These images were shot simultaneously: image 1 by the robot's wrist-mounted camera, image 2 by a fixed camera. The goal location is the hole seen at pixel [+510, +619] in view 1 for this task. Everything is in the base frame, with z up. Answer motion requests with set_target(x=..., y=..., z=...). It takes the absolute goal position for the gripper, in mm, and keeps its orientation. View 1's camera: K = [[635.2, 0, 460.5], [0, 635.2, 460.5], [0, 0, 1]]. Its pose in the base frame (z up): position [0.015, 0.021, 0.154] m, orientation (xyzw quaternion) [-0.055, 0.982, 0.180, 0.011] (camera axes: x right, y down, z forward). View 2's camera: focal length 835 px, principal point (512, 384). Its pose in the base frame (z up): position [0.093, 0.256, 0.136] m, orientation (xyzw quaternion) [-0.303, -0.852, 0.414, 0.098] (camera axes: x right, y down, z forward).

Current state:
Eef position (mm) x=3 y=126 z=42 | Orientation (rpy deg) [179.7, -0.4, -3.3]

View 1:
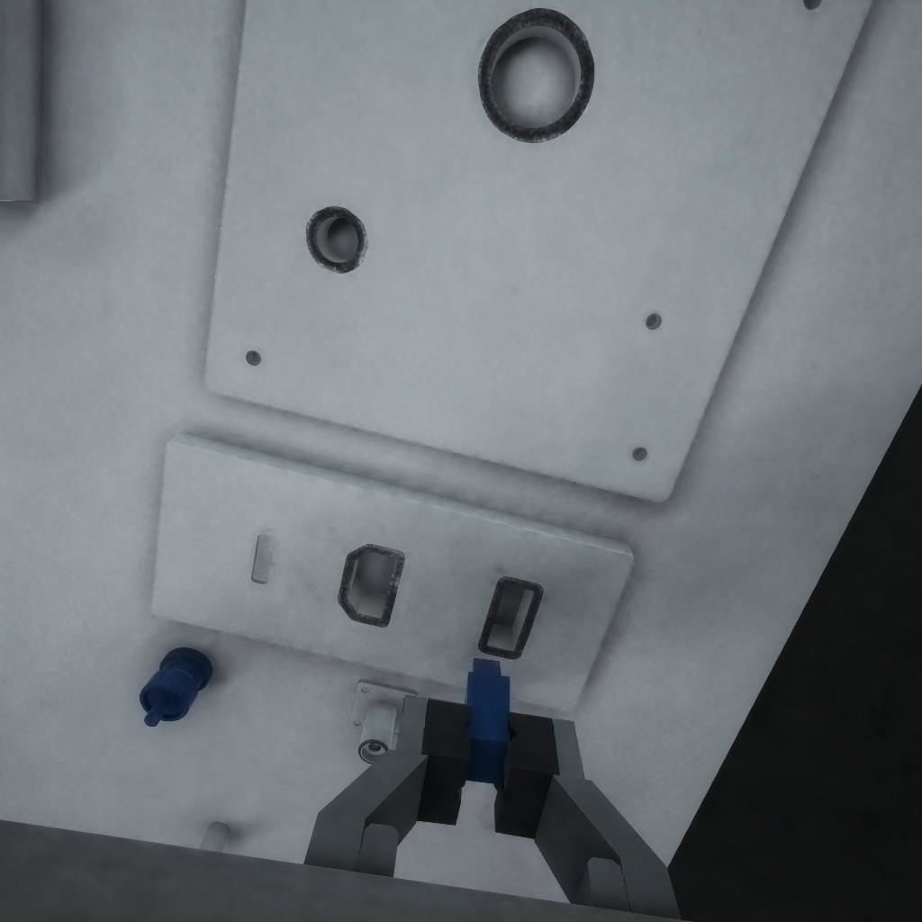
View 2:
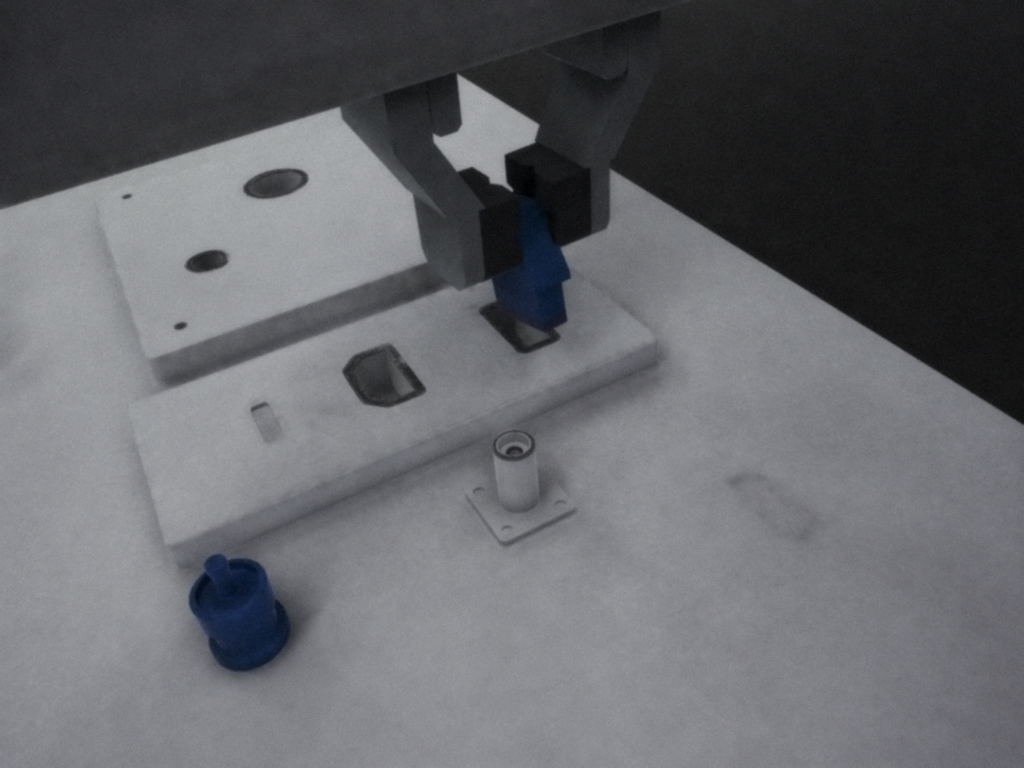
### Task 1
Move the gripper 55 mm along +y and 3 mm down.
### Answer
set_target(x=3, y=181, z=39)
